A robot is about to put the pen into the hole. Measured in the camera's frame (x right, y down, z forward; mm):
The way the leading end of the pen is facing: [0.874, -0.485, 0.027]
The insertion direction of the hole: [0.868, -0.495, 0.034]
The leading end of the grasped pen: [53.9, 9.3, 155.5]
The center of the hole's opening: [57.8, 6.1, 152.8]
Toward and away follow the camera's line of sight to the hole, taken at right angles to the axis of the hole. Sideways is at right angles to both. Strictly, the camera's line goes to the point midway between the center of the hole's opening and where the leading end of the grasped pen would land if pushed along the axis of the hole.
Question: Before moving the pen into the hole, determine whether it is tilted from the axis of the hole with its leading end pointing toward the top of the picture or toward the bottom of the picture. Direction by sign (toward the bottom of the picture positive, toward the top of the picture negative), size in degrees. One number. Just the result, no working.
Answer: 1

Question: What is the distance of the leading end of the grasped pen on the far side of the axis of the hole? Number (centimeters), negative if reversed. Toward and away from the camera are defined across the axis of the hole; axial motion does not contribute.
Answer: 0.3

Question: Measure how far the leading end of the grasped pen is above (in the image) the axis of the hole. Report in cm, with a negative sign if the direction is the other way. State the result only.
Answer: 0.0
